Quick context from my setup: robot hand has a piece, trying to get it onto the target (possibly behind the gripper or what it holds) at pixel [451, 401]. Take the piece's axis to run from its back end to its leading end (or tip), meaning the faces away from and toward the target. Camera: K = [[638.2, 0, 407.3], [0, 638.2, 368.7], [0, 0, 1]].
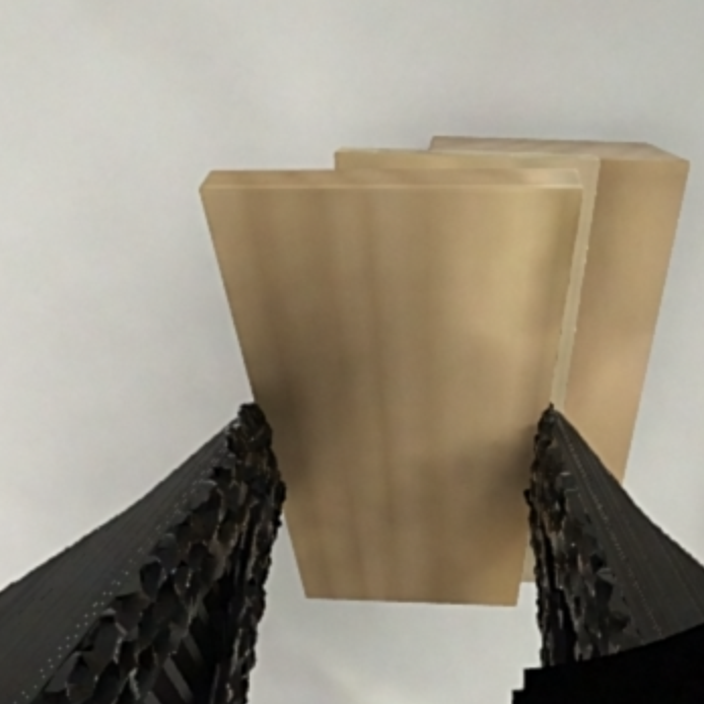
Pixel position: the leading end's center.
(404, 432)
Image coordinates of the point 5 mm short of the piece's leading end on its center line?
(402, 453)
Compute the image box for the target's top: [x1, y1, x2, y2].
[331, 150, 603, 585]
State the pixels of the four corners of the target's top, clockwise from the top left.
(331, 150), (603, 158), (539, 585), (344, 574)
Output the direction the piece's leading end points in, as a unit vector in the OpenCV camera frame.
[0.06, -0.66, 0.75]
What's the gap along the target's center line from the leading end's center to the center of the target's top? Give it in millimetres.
20.0 mm
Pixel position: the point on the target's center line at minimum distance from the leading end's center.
(452, 455)
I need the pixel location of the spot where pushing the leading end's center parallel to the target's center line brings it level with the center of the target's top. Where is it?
(410, 380)
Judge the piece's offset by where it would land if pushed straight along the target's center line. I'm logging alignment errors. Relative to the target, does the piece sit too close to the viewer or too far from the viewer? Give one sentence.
It sits too close to the viewer.
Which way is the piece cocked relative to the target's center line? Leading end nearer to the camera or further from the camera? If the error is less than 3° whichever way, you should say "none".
nearer
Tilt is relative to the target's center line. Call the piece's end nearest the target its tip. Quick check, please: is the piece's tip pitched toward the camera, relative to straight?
Yes
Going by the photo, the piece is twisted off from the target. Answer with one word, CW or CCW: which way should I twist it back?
CW
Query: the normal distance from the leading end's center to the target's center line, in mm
9.9
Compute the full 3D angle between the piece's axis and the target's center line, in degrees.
15
